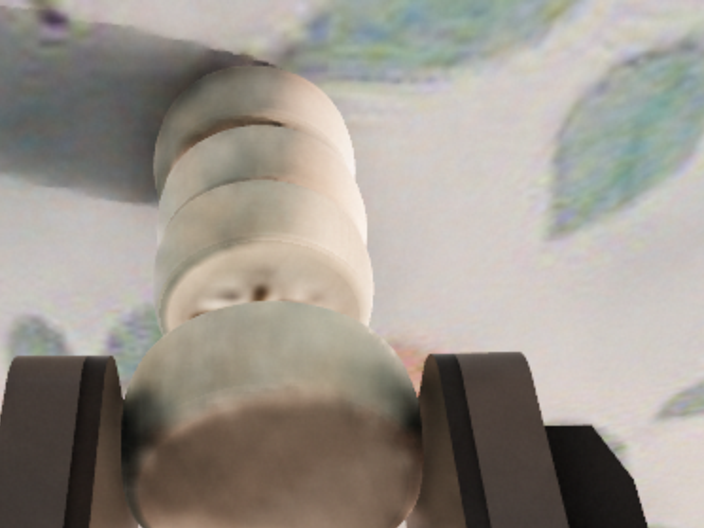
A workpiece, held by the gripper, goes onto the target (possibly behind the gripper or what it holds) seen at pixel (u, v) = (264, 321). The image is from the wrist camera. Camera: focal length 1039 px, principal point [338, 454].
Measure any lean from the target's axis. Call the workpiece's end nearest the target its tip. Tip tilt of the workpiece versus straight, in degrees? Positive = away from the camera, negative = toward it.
+4°
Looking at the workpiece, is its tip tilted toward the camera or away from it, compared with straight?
away
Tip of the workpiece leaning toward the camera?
No
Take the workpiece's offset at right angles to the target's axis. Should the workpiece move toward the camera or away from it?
away
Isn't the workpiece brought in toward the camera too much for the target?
Yes
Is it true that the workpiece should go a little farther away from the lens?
Yes
